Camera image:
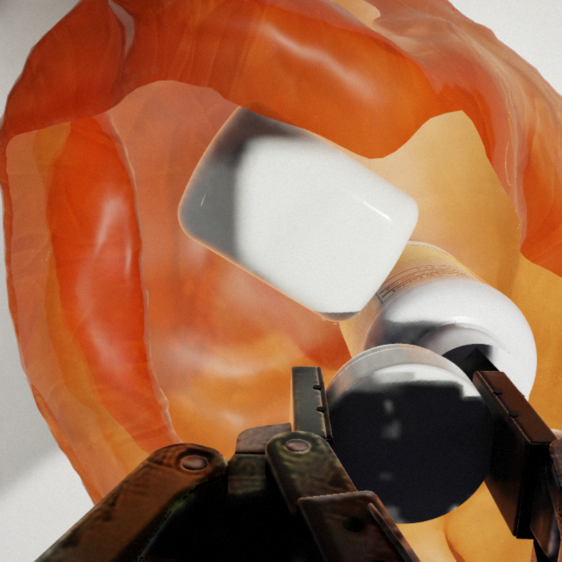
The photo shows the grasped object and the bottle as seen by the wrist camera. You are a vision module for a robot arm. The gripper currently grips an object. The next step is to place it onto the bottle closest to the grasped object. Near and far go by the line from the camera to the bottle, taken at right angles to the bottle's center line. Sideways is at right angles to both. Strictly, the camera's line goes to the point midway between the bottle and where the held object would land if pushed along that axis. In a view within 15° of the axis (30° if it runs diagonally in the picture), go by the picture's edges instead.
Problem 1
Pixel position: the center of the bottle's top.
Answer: [472, 397]
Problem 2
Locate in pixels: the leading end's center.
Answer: [394, 413]
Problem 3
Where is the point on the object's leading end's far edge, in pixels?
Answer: [430, 469]
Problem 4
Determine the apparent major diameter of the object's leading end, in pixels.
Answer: 149 px
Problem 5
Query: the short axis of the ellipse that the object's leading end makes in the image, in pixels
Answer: 134 px
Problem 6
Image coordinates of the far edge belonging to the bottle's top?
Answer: [499, 441]
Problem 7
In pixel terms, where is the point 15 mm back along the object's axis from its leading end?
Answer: [406, 443]
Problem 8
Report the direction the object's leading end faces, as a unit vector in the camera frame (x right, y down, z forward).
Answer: [-0.01, -0.26, 0.97]
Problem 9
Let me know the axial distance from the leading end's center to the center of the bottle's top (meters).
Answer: 0.0233 m
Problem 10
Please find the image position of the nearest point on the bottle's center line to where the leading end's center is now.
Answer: [501, 435]
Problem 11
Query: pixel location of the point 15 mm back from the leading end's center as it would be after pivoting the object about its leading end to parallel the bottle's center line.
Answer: [408, 442]
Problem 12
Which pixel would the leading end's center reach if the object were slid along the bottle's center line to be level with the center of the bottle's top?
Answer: [378, 377]
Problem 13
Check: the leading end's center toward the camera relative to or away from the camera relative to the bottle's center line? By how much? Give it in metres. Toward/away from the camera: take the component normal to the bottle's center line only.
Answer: toward, 0.0197 m
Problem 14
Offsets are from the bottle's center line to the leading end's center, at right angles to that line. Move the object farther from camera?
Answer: Yes
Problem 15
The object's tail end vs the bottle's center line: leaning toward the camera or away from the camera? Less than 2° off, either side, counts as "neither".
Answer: neither
